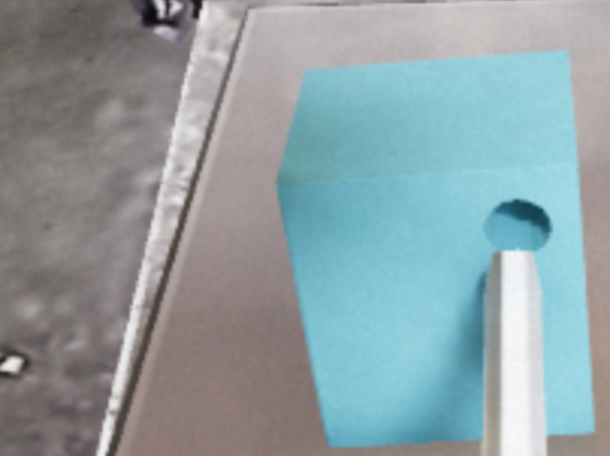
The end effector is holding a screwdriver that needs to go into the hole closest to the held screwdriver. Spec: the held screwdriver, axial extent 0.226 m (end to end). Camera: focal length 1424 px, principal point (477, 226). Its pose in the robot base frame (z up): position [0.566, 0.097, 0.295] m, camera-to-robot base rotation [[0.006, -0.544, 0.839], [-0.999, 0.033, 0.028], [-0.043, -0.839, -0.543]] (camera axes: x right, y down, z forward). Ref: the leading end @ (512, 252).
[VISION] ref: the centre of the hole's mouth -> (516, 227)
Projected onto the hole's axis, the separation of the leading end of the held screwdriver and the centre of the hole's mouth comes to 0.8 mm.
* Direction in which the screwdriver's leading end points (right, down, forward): [0.03, -0.52, 0.86]
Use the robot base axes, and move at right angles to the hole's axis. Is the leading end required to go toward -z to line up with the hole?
No
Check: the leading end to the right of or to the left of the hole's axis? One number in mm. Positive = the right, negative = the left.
-1
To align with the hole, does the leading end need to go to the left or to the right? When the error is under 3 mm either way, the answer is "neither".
neither
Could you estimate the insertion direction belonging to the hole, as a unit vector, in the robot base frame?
[1.00, -0.01, 0.00]
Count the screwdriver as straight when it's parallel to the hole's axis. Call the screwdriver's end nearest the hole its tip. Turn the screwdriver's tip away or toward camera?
toward
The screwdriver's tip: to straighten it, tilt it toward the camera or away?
Toward, by 1.9°.
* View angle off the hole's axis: 33.0°
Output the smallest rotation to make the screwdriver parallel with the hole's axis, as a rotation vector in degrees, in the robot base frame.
[0, -2, 1]
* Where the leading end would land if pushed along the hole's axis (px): (512, 249)
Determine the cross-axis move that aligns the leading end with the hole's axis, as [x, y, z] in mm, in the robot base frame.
[0.0, -0.7, 3.8]
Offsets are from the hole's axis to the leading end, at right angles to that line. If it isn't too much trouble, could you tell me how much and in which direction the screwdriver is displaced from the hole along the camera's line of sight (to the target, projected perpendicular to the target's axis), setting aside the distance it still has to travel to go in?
4 mm away from the camera
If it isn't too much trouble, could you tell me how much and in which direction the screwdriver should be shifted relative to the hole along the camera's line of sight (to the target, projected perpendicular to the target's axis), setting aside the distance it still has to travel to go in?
4 mm toward the camera
